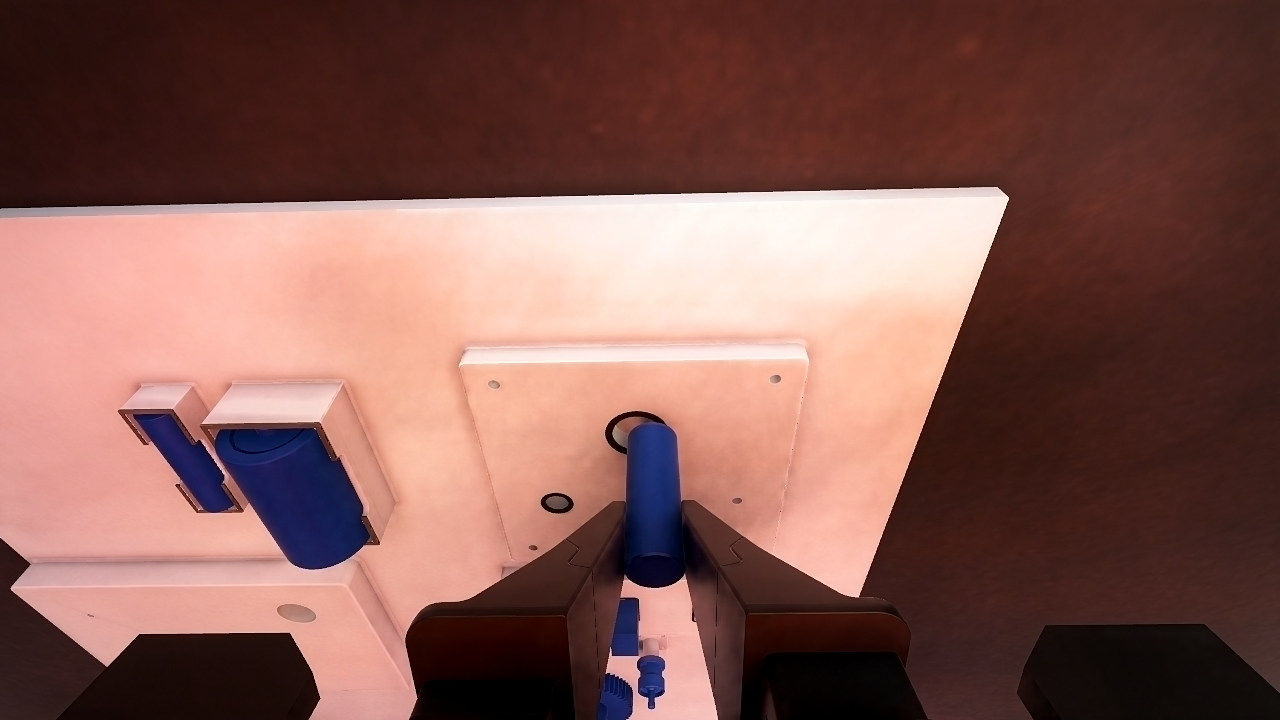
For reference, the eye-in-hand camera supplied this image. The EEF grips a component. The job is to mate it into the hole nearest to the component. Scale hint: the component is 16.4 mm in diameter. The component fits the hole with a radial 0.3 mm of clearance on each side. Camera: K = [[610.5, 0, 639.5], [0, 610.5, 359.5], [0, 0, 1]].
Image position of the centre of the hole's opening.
[637, 434]

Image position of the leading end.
[652, 439]

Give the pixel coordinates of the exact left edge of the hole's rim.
[612, 434]

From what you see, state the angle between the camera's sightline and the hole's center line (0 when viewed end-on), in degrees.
46 degrees

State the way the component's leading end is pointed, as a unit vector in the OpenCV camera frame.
[0.00, -0.62, 0.78]

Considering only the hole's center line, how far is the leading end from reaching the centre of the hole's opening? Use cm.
0.8 cm

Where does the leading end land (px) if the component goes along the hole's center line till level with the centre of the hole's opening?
[652, 420]

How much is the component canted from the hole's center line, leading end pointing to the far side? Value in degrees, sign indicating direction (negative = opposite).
1

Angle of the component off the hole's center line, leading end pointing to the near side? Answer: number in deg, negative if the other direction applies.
-1

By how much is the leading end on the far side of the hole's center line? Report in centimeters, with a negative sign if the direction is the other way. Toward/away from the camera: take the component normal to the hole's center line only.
-0.7
